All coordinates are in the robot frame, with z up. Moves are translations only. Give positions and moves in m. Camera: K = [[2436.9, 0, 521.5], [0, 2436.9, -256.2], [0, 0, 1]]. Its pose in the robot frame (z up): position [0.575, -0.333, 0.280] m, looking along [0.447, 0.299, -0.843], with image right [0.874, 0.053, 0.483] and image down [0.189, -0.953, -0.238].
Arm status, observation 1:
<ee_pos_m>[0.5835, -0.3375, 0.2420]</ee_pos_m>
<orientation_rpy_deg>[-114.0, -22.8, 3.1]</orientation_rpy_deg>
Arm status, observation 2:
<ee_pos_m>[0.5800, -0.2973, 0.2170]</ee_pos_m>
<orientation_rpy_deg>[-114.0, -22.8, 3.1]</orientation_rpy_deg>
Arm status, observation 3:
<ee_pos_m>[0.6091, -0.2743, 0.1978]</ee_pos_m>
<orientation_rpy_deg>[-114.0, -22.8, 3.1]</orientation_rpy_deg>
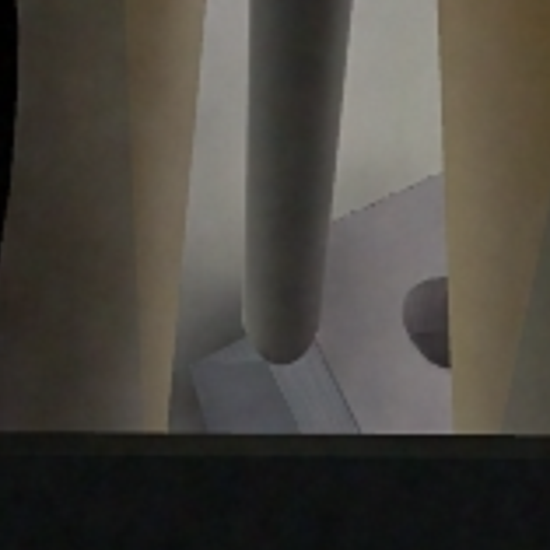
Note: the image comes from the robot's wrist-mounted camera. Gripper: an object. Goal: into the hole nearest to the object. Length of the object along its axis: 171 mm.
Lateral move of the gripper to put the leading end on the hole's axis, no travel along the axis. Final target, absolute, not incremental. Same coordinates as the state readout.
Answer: [0.6242, -0.2701, 0.2034]
